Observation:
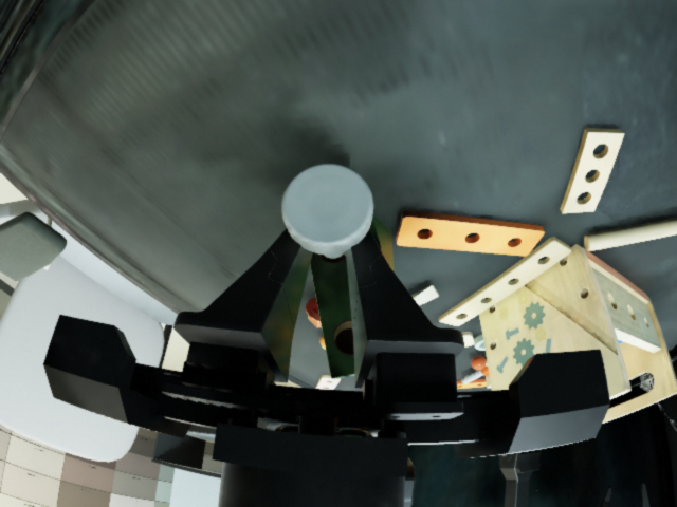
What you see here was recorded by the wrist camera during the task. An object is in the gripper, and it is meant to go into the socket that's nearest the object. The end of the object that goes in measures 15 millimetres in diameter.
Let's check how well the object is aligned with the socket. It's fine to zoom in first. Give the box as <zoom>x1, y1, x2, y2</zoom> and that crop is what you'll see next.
<zoom>260, 160, 370, 270</zoom>
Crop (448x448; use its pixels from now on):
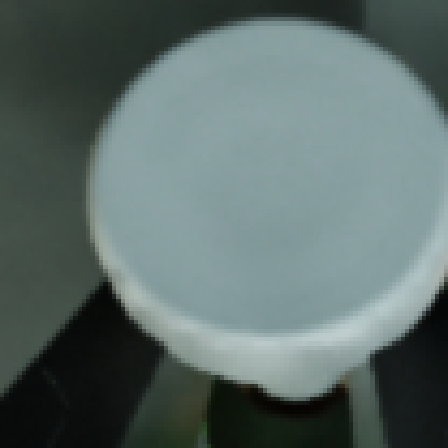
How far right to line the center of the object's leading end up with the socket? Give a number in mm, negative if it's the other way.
-0.3
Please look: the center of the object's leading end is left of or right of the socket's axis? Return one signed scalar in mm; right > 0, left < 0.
0.3
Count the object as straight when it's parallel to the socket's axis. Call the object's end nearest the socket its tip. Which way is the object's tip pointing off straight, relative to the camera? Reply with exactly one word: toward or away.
away
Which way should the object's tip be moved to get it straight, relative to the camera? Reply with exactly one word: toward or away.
toward
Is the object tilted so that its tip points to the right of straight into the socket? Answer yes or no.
yes
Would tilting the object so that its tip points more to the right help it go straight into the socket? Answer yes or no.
no
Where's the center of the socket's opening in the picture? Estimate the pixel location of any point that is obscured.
(295, 356)
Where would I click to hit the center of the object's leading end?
(297, 346)
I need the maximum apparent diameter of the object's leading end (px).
113 px
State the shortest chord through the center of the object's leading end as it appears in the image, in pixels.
107 px
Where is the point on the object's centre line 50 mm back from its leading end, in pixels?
(273, 190)
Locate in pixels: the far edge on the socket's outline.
(292, 299)
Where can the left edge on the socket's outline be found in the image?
(231, 359)
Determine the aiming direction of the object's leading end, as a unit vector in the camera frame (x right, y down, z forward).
[0.03, 0.26, 0.97]
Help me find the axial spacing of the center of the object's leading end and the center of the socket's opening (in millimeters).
2.6 mm
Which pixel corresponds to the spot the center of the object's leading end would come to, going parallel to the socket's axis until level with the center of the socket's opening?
(297, 354)
